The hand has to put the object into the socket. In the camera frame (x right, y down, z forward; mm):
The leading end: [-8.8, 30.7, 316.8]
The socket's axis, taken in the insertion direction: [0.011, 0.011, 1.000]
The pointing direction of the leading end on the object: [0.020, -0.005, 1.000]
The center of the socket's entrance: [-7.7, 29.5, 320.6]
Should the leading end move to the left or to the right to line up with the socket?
Right
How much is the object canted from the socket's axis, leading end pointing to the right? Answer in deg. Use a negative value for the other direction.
+1
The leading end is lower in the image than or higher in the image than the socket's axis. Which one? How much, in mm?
Lower, 1.2 mm
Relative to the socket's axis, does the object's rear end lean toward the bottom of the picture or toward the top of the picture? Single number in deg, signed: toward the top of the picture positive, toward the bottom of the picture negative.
-1
